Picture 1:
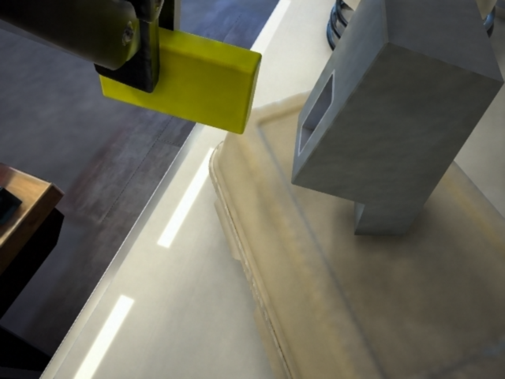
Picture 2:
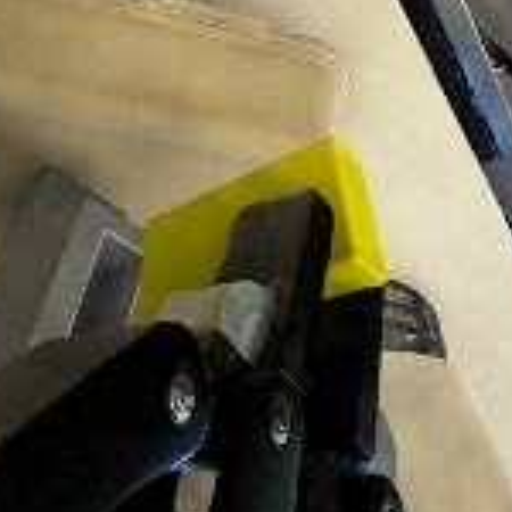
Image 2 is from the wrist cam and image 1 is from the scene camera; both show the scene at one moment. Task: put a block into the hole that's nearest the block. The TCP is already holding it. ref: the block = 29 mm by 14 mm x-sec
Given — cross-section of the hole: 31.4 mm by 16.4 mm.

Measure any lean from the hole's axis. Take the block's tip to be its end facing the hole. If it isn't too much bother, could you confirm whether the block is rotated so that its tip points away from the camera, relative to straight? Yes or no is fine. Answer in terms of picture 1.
No
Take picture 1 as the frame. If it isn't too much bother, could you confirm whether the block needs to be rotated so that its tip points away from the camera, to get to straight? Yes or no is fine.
Yes
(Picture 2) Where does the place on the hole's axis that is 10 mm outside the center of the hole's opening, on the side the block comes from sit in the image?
(131, 289)
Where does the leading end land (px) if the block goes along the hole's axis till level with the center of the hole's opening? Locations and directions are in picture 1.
(317, 116)
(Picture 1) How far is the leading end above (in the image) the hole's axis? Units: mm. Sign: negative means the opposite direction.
-0.1
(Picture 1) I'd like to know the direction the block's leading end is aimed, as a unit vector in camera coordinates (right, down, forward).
[0.96, 0.27, -0.02]
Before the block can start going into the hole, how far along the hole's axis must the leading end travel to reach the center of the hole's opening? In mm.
26.5 mm
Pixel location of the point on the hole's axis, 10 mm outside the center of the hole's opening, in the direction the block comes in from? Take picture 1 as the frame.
(291, 108)
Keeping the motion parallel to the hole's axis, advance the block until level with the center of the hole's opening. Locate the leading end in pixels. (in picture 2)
(98, 301)
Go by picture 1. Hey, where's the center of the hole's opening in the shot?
(315, 115)
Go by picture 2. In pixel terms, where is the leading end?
(158, 282)
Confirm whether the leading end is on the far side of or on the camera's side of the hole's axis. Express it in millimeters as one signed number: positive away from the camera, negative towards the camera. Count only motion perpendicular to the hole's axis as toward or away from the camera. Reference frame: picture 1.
-4.2
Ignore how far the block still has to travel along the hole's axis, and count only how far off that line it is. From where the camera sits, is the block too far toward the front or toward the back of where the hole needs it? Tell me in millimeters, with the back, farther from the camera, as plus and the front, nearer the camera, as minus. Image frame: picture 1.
-4.2 mm
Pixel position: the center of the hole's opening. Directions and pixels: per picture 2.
(109, 296)
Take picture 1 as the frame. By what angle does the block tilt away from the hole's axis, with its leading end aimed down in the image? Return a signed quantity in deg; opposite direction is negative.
-1
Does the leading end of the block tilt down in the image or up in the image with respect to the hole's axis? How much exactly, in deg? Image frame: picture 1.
Up, 1°
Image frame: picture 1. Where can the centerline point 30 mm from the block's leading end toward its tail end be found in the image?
(176, 75)
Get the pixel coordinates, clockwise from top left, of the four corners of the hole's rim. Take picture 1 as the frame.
(332, 72), (331, 102), (299, 154), (302, 126)
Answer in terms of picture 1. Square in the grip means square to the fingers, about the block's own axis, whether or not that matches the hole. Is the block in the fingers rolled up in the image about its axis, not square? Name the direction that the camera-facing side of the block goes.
Yes
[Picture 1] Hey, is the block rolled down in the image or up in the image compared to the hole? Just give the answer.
Up
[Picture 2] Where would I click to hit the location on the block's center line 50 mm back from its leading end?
(326, 217)
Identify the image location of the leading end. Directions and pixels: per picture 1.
(252, 96)
